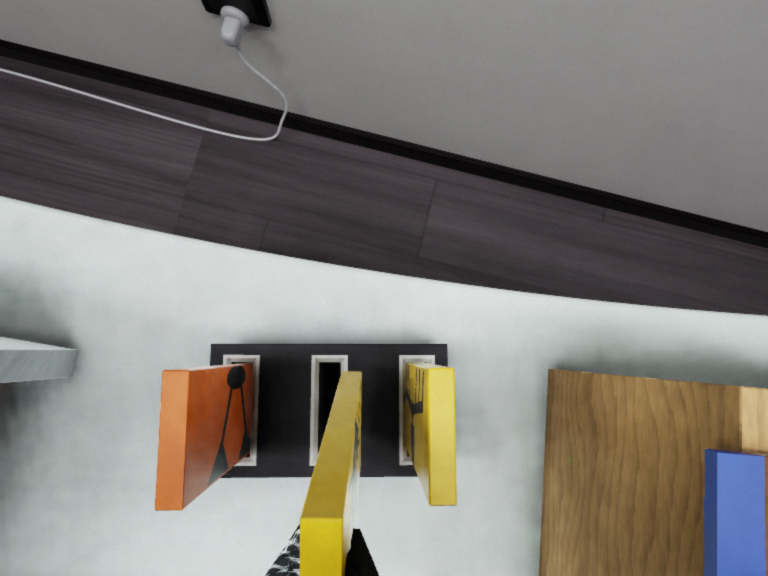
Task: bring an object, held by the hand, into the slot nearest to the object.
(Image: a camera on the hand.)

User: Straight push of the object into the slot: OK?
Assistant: Not yet. Tilt the object's back end 12.6° toward the top of the picture, pivoting on its leading end. Move the object 9 mm to the left and 1 mm toward the top of the picture. Then guide it straight in.
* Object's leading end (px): (351, 418)
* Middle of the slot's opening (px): (328, 409)
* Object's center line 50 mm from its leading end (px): (340, 490)
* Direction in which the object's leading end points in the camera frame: [-0.01, -0.09, 1.00]
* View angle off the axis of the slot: 7.7°
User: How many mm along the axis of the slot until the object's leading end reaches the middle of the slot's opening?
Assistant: Can't tell exactly when looking along the axis: roughly 1 to 22 mm. A side view would help.
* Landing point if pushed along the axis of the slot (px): (352, 412)
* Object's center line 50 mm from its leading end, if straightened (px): (344, 445)
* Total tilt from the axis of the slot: 12.6°
